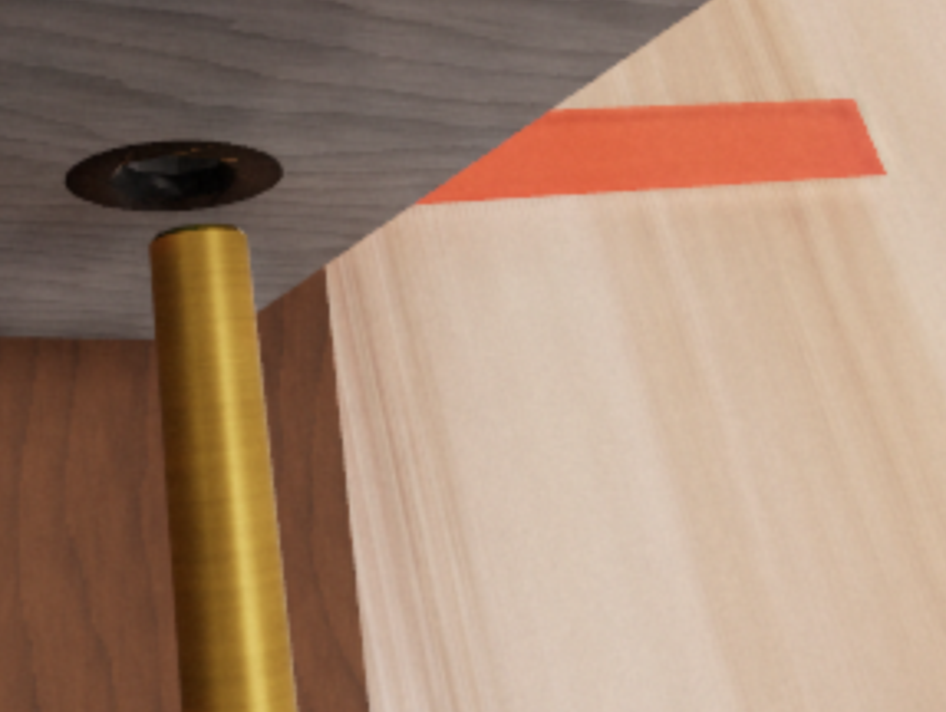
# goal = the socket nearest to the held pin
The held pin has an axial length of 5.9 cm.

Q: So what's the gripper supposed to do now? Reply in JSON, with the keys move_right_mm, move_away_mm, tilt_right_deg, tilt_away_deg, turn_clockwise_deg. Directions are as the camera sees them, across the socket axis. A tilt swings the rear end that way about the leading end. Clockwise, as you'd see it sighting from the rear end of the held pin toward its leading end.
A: {"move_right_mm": -1.7, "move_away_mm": -0.4, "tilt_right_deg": -4, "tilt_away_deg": -3, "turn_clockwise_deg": 0}
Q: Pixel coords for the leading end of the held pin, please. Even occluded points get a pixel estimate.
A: (197, 234)
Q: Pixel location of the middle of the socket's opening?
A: (174, 176)
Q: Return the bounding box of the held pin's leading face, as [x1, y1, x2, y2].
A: [148, 221, 246, 246]
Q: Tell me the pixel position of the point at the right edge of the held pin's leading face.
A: (246, 229)
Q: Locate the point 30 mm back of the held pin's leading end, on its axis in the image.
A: (235, 664)
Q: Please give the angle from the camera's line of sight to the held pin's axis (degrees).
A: 77°
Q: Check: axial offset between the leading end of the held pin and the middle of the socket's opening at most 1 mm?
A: no
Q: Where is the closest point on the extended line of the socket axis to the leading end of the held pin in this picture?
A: (175, 233)
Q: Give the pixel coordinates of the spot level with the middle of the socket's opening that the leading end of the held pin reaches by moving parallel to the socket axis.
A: (195, 177)
